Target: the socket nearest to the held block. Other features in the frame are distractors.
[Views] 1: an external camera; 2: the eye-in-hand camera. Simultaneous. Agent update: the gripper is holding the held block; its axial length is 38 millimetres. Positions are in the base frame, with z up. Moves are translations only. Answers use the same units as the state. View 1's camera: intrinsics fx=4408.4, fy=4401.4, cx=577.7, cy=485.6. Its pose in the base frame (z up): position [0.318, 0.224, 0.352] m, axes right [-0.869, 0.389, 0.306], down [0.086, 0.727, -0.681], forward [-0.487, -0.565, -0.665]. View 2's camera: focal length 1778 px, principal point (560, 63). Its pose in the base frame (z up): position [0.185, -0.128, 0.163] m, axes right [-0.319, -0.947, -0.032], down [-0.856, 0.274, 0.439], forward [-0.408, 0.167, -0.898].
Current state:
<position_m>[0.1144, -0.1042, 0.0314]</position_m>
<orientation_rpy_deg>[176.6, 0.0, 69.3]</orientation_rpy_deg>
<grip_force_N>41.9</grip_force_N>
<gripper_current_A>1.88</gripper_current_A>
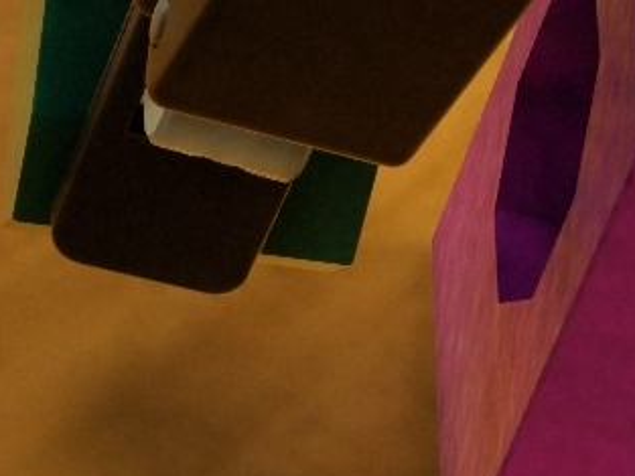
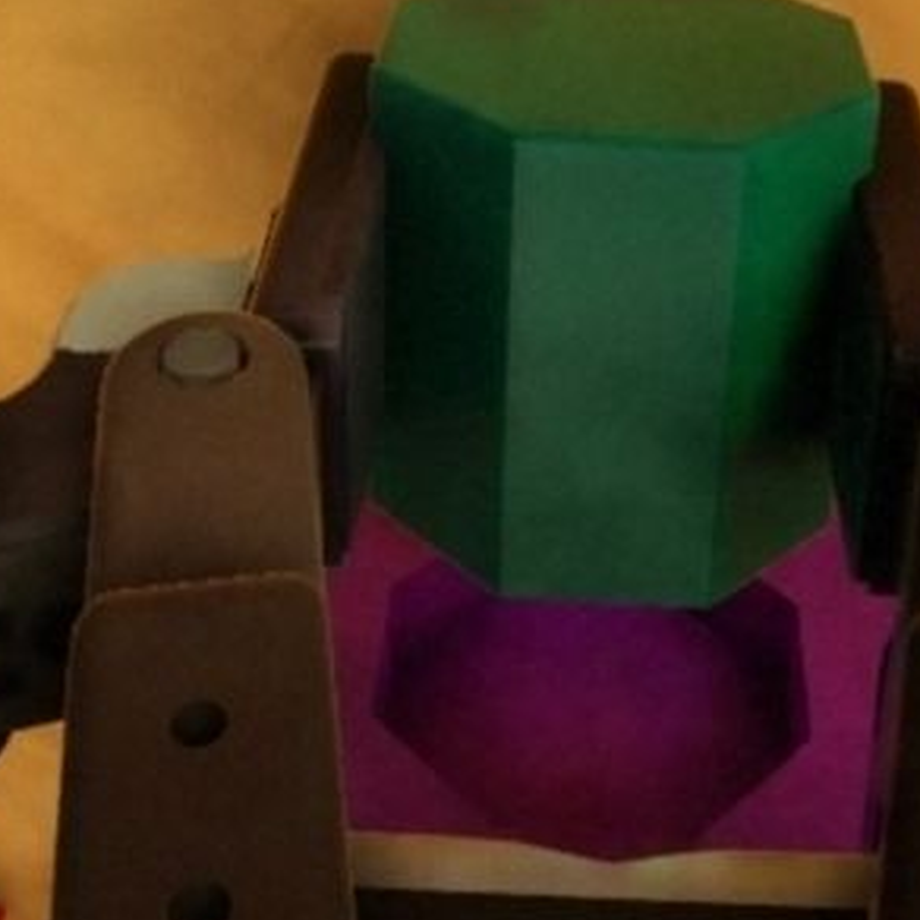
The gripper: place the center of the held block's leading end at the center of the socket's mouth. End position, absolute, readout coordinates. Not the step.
[0.0943, -0.0969, 0.0319]
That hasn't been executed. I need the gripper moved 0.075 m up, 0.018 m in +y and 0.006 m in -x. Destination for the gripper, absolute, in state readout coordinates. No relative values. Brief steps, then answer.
Now at [0.1144, -0.1042, 0.0314]
Move by [-0.0060, 0.0180, 0.0750]
x: 0.1144 - 0.0060 = 0.1084
y: -0.1042 + 0.0180 = -0.0862
z: 0.0314 + 0.0750 = 0.1064
Answer: [0.1084, -0.0862, 0.1064]
